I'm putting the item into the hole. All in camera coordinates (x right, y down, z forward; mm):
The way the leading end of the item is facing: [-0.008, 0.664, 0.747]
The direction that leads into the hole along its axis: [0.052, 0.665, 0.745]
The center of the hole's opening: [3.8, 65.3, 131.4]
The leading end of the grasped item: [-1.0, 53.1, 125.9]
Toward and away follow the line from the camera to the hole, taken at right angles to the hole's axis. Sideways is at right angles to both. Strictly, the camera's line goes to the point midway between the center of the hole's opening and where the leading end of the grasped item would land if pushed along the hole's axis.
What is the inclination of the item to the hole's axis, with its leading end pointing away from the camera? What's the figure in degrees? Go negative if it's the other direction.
1
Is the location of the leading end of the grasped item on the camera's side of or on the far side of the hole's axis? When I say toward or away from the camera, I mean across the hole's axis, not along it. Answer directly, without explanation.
Far side
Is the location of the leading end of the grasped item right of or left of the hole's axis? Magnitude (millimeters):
3.4 mm left
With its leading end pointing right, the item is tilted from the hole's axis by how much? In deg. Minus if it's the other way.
-3
